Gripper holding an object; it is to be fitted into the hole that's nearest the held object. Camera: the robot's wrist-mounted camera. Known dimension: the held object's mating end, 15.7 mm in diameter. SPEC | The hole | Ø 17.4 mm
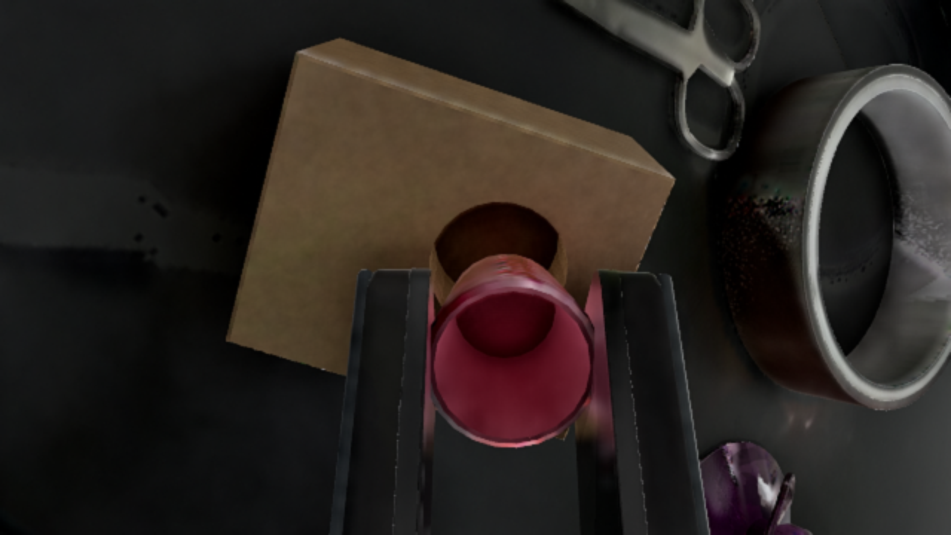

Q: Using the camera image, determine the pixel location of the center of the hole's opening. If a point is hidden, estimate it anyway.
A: [498, 269]
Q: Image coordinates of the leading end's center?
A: [504, 306]
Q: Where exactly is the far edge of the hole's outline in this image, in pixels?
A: [503, 333]
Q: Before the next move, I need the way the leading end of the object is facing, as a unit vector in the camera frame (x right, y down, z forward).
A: [0.00, -0.24, 0.97]
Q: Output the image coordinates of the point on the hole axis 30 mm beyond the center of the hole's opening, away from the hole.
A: [506, 383]
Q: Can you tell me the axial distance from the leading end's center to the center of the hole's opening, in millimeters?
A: 5.3
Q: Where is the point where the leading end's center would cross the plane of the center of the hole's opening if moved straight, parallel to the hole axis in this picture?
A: [503, 289]
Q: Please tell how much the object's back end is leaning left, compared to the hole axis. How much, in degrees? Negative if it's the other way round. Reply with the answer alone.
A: -1
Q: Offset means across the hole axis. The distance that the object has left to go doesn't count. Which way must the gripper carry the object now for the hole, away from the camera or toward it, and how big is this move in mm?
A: Toward the camera, 2.8 mm.
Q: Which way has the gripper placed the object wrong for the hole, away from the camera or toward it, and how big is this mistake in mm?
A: Away from the camera, 2.8 mm.
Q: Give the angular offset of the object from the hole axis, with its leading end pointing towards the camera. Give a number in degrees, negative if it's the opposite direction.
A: -6
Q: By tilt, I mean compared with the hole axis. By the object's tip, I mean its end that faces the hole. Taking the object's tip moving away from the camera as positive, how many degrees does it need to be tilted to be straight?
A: -6°
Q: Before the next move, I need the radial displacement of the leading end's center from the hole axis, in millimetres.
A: 2.9
